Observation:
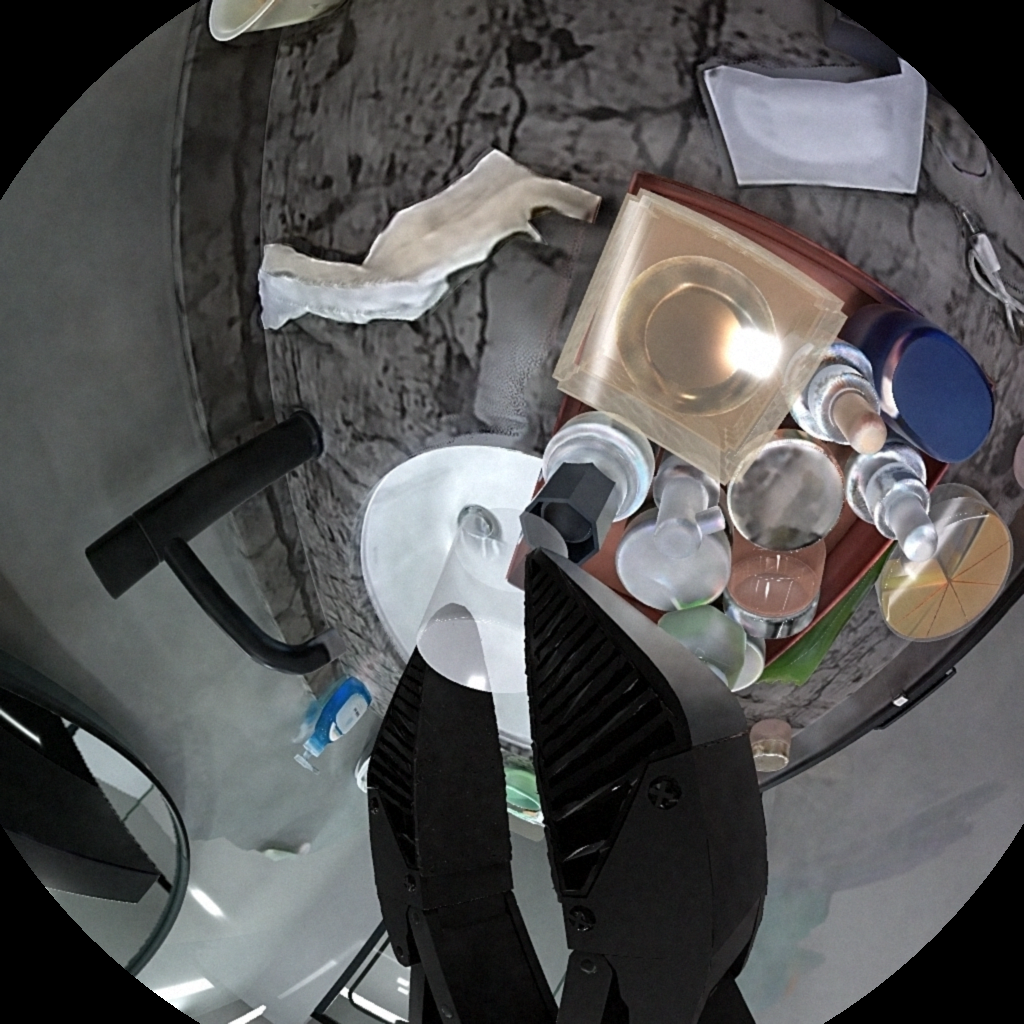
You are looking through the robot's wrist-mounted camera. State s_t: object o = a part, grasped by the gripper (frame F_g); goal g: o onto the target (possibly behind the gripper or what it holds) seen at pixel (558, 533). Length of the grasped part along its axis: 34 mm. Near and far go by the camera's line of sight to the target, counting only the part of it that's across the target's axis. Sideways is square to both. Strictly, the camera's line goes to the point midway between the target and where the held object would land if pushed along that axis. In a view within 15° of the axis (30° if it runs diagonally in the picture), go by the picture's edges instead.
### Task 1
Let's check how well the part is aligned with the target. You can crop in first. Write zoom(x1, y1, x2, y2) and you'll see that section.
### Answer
zoom(300, 350, 640, 690)
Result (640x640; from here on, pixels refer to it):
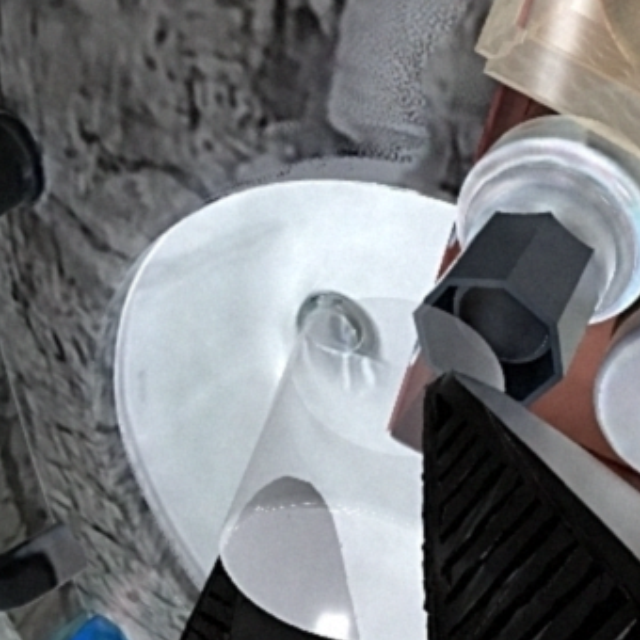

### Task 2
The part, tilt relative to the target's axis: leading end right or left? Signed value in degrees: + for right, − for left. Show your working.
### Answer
Leading end at (395, 383)
30 mm back along its center line: (354, 556)
If it were straight, that would be at (286, 531)
The difference has a component of 69.5 px right
At about 8.42 px/mm, that's 69.5 / 8.42 = 8.3 mm
Its tail end leans asin(8.3 / 30) = 16° that way, so its leading end points left
Answer: -16

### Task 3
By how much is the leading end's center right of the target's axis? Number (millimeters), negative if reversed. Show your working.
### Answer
Leading end at (395, 383), target at (487, 345)
Gap along the axis ≈ 15.9 mm
Pushed straight on, it lands at (439, 324)
Its miss has a component of 51.4 px left
Scale that way ≈ 6.33 px/mm
Offset = 51.4 / 6.33 = 8.1 mm
Answer: -8.1
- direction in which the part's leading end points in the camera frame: [0.16, -0.61, 0.78]
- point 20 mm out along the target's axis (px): (436, 426)
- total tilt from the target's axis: 17 degrees
